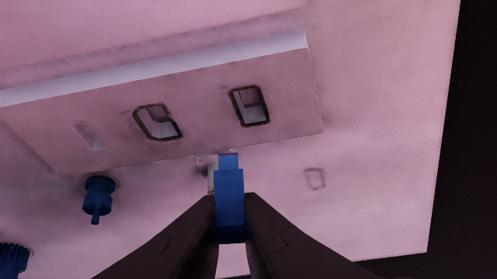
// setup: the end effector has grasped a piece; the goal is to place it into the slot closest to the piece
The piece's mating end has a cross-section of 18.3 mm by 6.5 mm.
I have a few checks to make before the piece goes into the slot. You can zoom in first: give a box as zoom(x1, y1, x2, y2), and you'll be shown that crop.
zoom(90, 19, 350, 279)
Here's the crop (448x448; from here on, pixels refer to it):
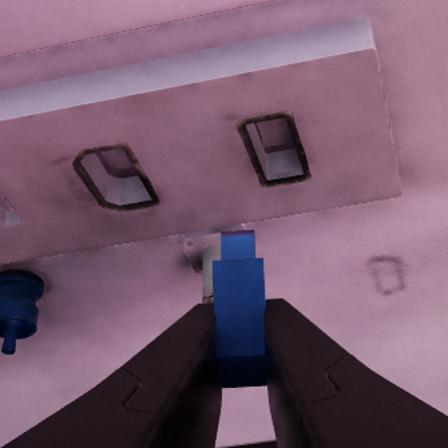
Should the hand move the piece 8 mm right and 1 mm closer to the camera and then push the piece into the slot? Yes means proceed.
No. Tilt the piece's rear end 10 degrees farther from the camera, pivoting on its leading end. Turn it 11 degrees counterclockwise, as seen from its rear end. Then make that move, and slide it straight in.
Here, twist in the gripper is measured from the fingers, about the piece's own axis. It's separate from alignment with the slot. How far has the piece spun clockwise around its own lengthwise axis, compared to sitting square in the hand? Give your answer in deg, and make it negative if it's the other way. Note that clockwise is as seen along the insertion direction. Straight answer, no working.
0
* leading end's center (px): [240, 262]
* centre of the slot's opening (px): [275, 151]
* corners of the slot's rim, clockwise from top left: [244, 124], [285, 117], [305, 176], [266, 183]
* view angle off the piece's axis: 48 degrees
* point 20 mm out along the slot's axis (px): [280, 227]
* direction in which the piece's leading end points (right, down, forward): [-0.04, -0.70, 0.72]
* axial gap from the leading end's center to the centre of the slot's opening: 27 mm
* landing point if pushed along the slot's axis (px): [237, 157]
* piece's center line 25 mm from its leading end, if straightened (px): [243, 377]
